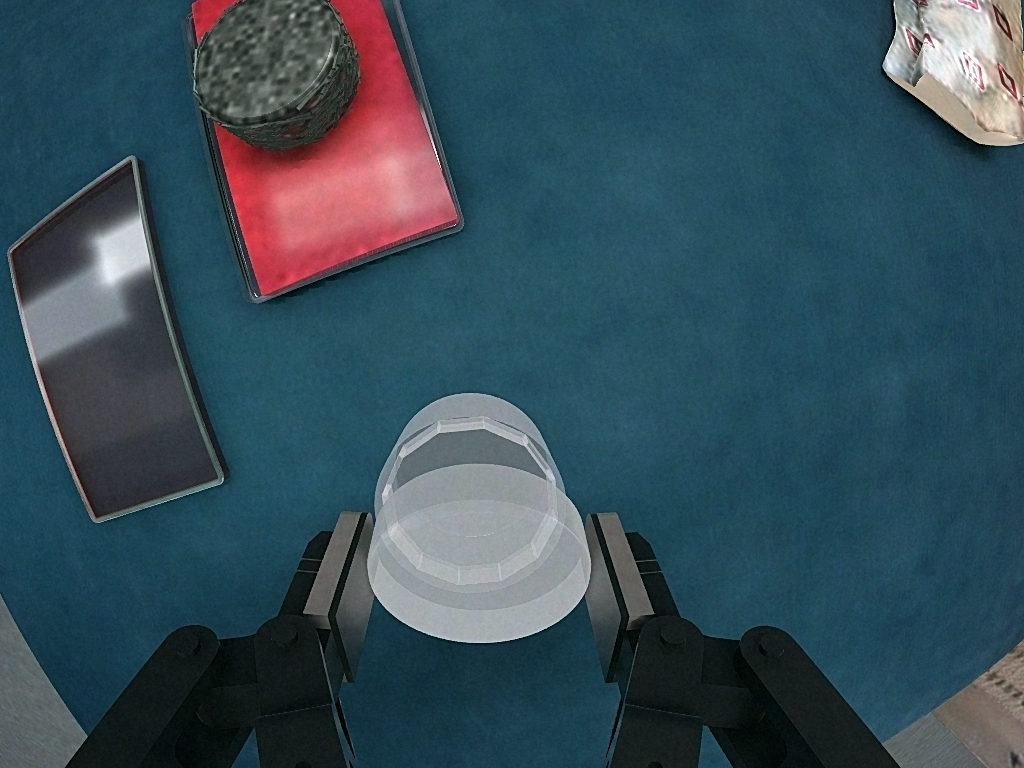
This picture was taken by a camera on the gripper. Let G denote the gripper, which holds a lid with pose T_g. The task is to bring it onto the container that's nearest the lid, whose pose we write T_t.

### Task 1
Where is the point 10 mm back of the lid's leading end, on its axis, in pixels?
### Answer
[479, 576]
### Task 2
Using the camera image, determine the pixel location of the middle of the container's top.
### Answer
[469, 509]
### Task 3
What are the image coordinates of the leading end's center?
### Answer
[479, 547]
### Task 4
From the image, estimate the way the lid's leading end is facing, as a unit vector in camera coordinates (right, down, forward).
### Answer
[-0.05, -0.47, 0.88]
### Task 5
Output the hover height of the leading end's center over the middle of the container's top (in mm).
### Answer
8.9
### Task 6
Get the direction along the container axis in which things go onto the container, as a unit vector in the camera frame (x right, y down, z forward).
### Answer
[-0.07, -0.16, 0.99]
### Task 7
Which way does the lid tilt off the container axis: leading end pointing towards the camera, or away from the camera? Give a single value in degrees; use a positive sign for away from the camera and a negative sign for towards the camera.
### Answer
-19
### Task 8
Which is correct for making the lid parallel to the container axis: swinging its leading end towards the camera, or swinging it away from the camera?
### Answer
away
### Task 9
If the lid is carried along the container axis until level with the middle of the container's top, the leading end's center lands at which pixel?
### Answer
[478, 532]
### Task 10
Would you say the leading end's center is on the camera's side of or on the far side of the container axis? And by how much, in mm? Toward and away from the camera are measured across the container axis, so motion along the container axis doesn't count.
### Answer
7.0 mm to the far side
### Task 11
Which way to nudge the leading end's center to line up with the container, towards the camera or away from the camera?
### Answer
towards
